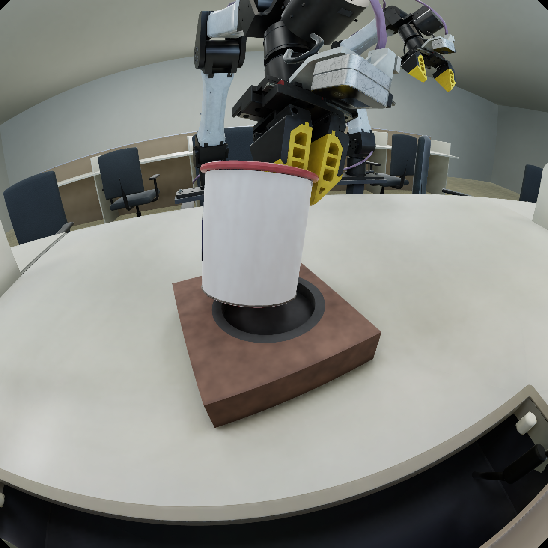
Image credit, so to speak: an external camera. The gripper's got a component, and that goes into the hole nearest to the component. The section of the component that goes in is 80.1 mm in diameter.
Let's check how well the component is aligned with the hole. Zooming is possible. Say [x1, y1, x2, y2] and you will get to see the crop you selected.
[140, 90, 400, 350]
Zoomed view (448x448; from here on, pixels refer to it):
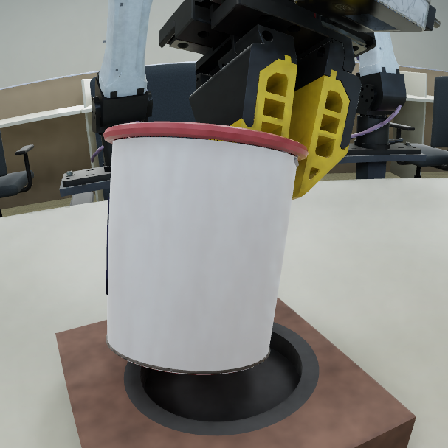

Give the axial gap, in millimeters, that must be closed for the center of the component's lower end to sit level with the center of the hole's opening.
12.2 mm

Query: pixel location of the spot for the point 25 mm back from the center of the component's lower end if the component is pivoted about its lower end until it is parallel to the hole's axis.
[183, 299]

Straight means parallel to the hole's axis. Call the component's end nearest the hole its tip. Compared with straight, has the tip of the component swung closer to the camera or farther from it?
closer

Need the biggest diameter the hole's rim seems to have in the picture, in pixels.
162

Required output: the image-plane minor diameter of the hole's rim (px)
99

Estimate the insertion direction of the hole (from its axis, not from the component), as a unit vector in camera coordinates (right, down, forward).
[0.04, 0.86, 0.52]

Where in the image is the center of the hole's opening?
[220, 365]

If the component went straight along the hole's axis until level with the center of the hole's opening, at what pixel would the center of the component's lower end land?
[190, 364]

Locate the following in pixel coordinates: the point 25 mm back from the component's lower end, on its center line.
[191, 294]

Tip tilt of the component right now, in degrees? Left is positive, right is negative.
+9°

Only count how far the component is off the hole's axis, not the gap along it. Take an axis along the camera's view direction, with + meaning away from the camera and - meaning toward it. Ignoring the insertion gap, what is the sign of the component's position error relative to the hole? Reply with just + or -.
+

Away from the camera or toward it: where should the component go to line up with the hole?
Toward it

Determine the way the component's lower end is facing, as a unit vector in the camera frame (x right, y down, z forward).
[-0.10, 0.96, 0.27]

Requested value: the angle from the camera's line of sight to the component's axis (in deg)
71

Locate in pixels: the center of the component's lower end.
[188, 344]

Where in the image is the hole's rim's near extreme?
[228, 421]
